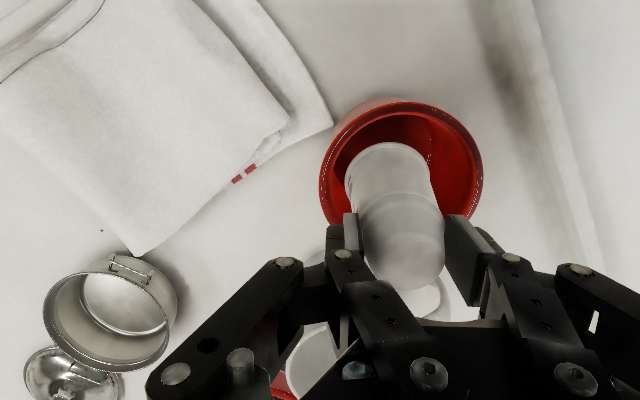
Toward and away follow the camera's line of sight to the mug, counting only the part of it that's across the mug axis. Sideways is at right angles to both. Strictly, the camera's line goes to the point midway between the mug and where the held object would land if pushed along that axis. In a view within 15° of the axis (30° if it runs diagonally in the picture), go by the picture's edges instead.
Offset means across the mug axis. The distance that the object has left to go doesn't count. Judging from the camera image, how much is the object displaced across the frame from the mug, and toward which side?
5.0 mm toward the left
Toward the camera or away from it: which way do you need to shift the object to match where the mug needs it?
Away
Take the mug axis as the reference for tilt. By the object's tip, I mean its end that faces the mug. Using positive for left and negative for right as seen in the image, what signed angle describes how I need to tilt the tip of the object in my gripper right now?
5°
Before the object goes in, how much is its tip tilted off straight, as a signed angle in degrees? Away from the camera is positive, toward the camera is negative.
-7°
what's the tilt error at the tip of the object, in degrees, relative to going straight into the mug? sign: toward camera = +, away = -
+7°
